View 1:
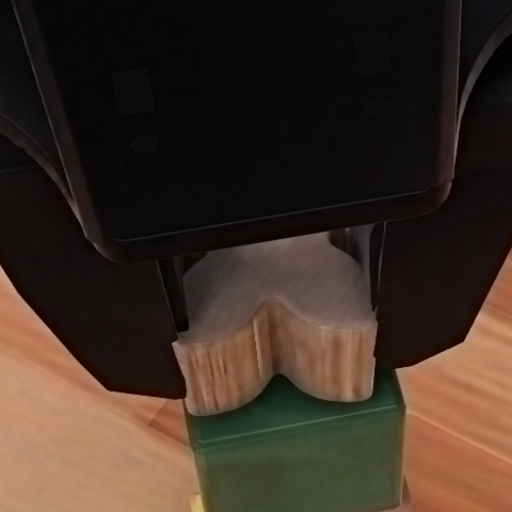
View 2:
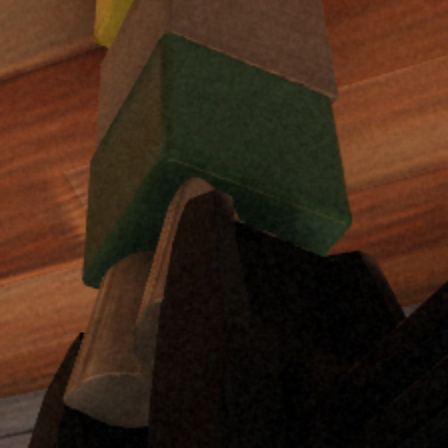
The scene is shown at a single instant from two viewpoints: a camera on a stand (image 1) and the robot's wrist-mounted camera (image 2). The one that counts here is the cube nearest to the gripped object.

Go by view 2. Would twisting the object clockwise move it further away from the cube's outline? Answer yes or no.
Yes

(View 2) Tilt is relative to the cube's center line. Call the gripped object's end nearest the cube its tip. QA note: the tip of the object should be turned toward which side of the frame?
Left

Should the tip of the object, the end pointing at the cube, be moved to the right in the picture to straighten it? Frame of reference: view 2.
No

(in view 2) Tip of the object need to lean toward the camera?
Yes
